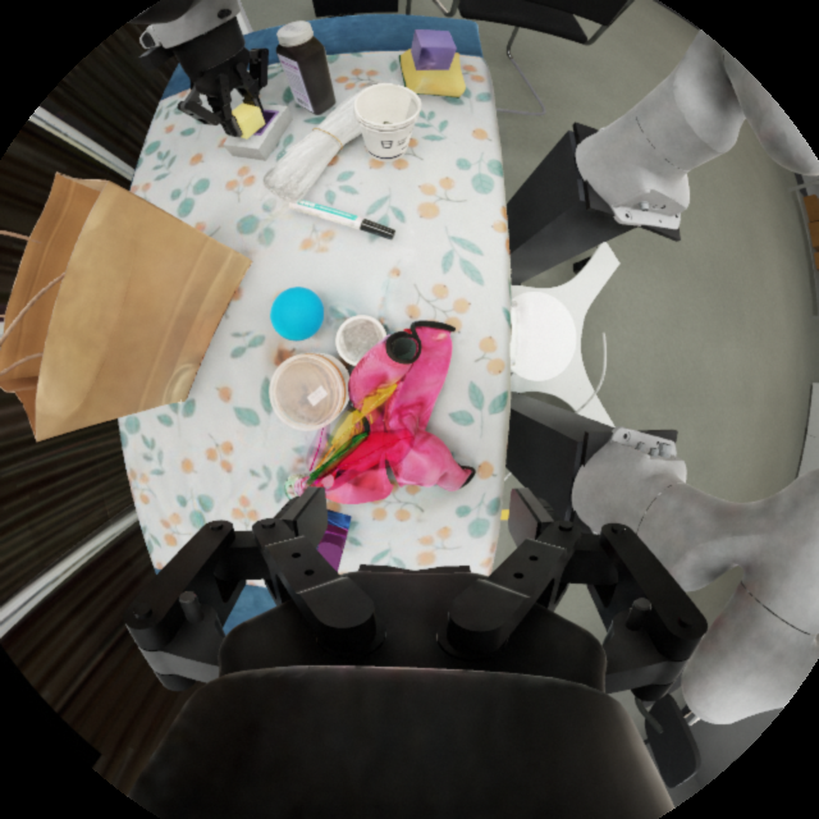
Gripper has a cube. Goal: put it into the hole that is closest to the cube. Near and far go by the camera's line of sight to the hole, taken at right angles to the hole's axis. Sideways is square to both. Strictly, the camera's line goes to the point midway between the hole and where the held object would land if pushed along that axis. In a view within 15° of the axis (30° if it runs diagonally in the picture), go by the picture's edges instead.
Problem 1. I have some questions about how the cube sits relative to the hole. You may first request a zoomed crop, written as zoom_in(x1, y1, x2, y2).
zoom_in(170, 50, 300, 180)
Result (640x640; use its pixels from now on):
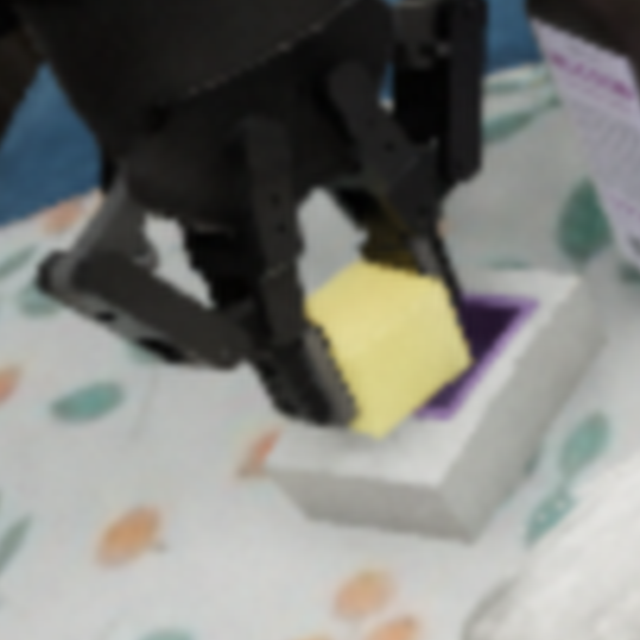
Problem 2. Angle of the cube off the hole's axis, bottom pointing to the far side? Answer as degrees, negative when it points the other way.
-6
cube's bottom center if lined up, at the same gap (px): [423, 343]
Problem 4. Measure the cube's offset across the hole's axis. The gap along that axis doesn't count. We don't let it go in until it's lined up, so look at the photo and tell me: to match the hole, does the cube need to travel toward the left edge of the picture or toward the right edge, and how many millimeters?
Toward the right edge, 16.2 mm
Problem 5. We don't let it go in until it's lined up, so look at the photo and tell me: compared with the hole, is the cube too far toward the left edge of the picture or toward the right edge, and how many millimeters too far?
Toward the left edge, 16.2 mm
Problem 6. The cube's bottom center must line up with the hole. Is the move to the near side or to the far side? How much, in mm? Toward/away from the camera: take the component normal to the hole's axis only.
Unclear from this view: probably between 3.0 mm to the near side and 10.0 mm to the far side. A closer look or another angle would help.
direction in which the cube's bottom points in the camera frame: [-0.14, 0.00, 0.99]
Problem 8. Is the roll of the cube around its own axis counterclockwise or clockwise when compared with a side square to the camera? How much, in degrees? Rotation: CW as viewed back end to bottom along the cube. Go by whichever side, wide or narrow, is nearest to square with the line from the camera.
counterclockwise, 34°
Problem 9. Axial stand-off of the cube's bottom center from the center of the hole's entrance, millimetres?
Can't tell exactly from this far: roughly 0 to 32 mm. A closer look would help.
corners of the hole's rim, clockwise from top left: [406, 297], [523, 308], [452, 409], [336, 397]
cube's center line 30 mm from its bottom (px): [356, 316]
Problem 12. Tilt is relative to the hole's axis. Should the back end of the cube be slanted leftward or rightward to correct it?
It should be slanted leftward.
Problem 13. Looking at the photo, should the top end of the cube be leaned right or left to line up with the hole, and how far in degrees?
Left, 9°
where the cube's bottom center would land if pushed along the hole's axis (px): [387, 395]
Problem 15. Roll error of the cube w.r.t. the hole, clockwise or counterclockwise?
clockwise
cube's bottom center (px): [382, 387]
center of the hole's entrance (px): [428, 351]
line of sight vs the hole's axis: 47°
